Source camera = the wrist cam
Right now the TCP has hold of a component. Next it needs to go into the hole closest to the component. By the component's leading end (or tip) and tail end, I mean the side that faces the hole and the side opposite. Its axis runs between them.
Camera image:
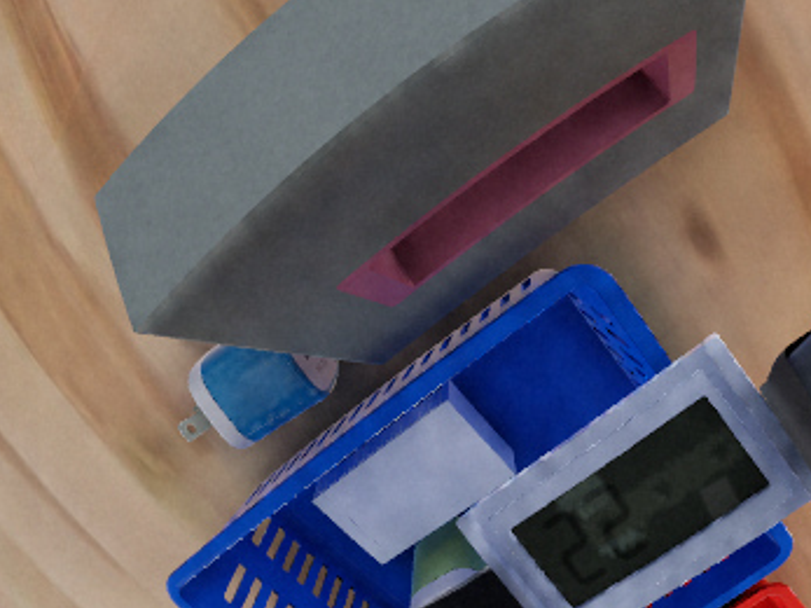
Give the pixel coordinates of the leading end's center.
[583, 428]
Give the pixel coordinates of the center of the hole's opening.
[527, 174]
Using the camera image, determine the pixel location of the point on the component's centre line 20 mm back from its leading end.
[649, 515]
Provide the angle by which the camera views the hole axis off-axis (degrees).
65°
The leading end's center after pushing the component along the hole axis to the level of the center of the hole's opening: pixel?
[459, 244]
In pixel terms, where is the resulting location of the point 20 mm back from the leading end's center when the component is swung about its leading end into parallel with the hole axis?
[648, 518]
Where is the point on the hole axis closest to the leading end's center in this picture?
[666, 367]
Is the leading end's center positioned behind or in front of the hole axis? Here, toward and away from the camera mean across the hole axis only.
Behind
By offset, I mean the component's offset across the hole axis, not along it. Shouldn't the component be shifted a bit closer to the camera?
Yes
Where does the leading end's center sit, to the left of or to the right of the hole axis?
Left
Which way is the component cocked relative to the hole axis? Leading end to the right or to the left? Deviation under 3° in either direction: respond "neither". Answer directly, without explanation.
neither
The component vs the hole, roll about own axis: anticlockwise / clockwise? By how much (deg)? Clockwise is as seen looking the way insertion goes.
Anticlockwise, 7°
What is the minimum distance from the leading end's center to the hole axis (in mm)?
19.9 mm
